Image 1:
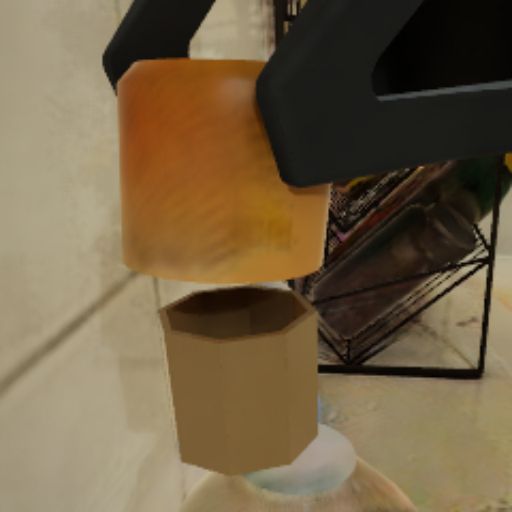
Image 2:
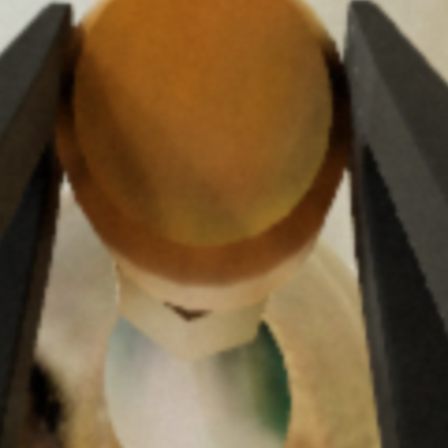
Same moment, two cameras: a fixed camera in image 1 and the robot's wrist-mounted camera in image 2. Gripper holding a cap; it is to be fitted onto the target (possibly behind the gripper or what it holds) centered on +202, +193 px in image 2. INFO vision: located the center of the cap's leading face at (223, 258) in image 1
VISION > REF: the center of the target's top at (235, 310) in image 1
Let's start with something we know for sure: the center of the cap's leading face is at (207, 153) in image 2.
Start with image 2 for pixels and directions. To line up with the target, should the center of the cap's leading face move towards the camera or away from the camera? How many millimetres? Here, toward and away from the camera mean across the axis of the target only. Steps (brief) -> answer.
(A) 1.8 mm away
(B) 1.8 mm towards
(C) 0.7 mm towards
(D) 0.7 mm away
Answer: Image 2: bottom at (207, 153), target at (202, 193)
Image 1: bottom at (223, 258), target at (235, 310)
Let g be the gap along the axis, d the offset away from image 2's camera, and s the offset to the right in image 2
s ≈ 0.0 mm
In image 2 it looks 4.5 mm out along the axis: 0.29 g + 0.96 d = 4.5
In image 1 it looks 8.8 mm out along the axis: 0.94 g - 0.19 d + 0.29 s = 8.8
Solving: g = 9.7 mm, d = 1.8 mm
=> B
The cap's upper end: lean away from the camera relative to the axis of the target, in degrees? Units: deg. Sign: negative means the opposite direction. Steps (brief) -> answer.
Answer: If it were straight, the cap would be seen about 18° from end-on
It's seen about 12° from end-on
Its upper end leans 18 - 12 = 6° towards the camera, so its bottom points away from the camera
=> -6
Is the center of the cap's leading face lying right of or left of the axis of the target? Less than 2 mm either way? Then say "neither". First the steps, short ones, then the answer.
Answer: Bottom at (207, 153), target at (202, 193)
Gap along the axis ≈ 9.8 mm
Pushed straight on, it lands at (203, 179)
Its miss has a component of 0.0 px right
Scale that way ≈ 7.12 px/mm
Offset = 0.0 / 7.12 = 0.0 mm
=> neither
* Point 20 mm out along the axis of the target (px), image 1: (227, 194)
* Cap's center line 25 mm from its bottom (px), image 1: (224, 93)
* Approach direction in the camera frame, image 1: [0.06, 0.89, 0.46]
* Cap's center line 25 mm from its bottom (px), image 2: (215, 99)
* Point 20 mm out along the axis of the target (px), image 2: (208, 139)
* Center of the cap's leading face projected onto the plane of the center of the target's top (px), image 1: (227, 313)
